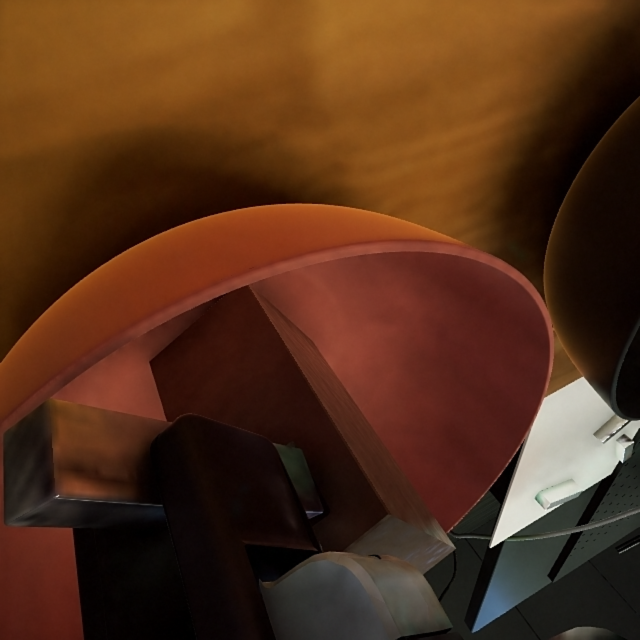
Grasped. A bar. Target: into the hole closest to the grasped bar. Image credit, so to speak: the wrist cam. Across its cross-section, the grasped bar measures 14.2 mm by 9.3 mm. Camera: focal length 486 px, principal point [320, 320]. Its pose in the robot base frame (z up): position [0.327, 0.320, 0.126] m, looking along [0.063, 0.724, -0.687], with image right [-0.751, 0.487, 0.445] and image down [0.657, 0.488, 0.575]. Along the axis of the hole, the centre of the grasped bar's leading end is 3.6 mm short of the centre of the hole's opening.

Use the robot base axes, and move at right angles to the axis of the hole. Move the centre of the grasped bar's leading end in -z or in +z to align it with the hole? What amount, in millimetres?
-z, 2.7 mm
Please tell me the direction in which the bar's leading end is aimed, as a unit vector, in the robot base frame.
[-0.11, 0.98, -0.14]
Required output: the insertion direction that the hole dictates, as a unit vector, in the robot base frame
[0.00, 1.00, 0.00]
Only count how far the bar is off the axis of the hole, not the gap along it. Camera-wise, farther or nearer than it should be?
Nearer
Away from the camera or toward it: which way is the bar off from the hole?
toward
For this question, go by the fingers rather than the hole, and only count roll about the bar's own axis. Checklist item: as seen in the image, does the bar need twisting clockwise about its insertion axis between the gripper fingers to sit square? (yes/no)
No
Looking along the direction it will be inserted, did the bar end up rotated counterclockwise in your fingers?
No
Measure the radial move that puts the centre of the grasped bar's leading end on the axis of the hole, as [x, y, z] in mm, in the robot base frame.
[4.2, 0.0, -2.7]
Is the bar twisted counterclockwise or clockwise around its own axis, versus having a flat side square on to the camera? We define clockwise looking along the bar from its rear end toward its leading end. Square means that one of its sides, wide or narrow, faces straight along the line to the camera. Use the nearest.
counterclockwise
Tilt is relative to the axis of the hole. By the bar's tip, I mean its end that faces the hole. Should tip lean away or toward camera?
toward
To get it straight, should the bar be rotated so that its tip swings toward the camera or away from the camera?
Toward the camera
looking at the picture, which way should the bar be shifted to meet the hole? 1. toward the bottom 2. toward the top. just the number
1
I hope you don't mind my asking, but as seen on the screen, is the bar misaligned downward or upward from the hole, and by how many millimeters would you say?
Upward, 2.0 mm
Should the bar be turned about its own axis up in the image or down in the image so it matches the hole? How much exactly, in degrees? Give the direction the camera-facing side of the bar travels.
up, 12°
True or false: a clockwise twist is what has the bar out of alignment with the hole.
True
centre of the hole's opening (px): [285, 494]
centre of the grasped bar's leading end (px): [296, 488]
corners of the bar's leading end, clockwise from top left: [269, 467], [302, 447], [325, 511], [289, 531]
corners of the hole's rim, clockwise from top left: [245, 479], [293, 439], [331, 511], [276, 556]
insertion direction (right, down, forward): [0.49, 0.49, 0.72]
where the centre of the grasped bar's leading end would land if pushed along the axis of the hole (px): [305, 492]
